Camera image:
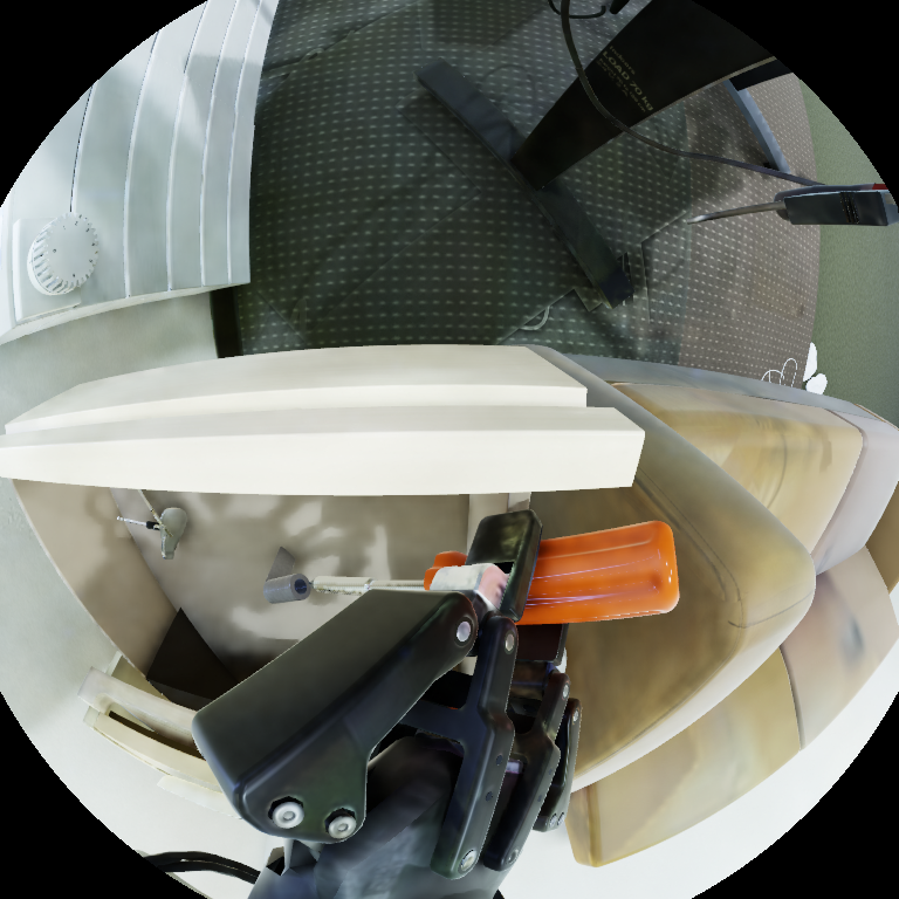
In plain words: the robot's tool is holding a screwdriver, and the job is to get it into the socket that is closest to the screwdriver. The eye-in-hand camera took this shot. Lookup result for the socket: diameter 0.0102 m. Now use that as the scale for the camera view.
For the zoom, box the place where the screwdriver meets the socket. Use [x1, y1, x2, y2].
[250, 520, 370, 640]
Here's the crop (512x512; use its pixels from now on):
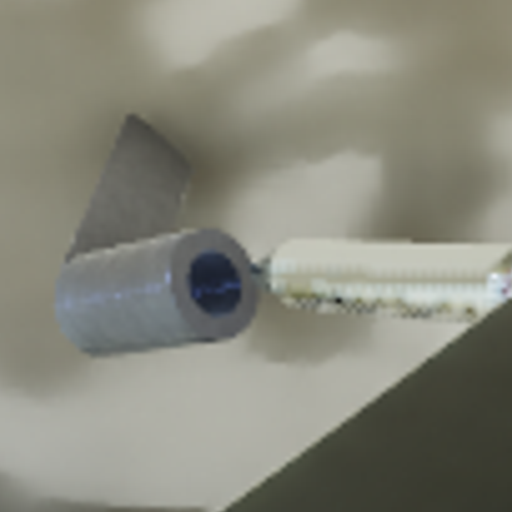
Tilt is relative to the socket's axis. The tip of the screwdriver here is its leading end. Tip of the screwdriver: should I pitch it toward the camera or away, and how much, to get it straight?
Toward, 10°
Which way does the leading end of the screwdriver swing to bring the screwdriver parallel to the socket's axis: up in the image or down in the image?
down
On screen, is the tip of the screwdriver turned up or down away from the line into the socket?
up
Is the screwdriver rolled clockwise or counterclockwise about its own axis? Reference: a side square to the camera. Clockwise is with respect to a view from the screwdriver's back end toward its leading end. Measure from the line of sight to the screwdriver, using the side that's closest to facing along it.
counterclockwise
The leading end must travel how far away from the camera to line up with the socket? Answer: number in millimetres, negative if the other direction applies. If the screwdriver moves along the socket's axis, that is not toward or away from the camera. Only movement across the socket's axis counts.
4.0
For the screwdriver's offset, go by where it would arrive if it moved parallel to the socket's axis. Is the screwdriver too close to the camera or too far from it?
Too close
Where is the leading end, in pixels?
(250,270)
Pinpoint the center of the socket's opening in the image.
(215,283)
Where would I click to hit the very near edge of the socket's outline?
(189,288)
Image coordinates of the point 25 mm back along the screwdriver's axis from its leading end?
(349,277)
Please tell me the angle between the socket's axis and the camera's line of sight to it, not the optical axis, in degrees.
38
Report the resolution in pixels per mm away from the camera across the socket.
5.1
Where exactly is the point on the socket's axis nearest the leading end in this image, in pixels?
(272,272)
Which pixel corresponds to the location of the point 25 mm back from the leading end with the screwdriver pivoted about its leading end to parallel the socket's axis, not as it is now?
(367,245)
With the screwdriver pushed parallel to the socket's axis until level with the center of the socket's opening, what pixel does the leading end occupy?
(193,281)
